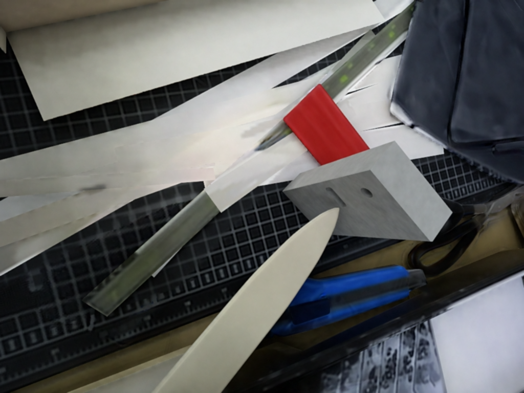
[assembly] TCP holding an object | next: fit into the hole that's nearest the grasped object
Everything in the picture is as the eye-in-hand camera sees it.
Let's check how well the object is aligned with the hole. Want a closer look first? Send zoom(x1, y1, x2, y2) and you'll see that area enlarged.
zoom(260, 170, 380, 290)
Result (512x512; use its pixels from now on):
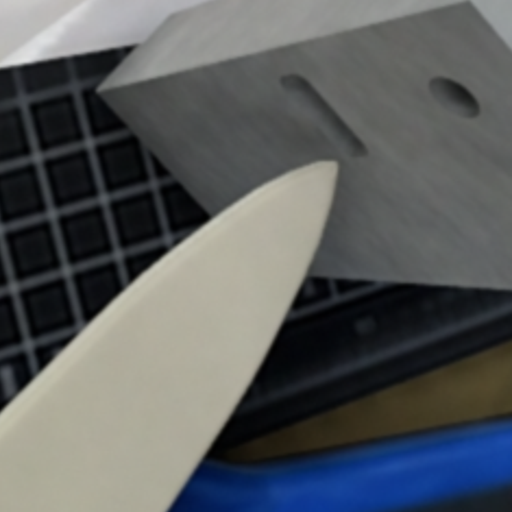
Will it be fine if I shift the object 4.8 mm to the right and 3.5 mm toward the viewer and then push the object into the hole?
No. That move goes the wrong way. Move the object 4.8 mm to the left and 3.5 mm toward the viewer. Then slide it straight in.
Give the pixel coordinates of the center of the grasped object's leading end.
(332, 162)
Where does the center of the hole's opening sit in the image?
(323, 116)
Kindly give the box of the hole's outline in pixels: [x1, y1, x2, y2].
[280, 74, 367, 157]
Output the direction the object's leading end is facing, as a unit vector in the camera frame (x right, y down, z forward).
[0.65, -0.69, 0.31]
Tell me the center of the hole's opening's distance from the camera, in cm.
18.1 cm
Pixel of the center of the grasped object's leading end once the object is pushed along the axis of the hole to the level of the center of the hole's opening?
(344, 147)
